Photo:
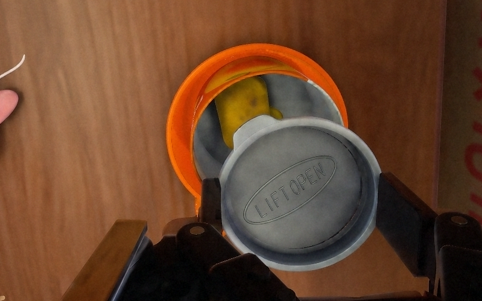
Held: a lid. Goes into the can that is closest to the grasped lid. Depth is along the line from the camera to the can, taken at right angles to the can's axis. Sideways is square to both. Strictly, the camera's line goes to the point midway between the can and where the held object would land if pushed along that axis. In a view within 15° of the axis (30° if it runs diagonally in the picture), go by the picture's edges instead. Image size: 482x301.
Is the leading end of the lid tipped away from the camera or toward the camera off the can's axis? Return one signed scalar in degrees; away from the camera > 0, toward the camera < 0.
0.6
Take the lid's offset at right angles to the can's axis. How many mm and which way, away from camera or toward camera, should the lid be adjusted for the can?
20.8 mm toward the camera.
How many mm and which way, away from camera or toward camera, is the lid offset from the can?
20.8 mm away from the camera.
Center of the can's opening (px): (268, 147)
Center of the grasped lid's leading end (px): (295, 188)
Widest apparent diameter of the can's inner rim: 151 px
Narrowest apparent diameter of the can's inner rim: 140 px
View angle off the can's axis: 21.1 degrees
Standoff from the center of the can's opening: 2.0 mm
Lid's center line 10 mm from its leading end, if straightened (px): (300, 199)
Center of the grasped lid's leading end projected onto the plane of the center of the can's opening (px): (294, 186)
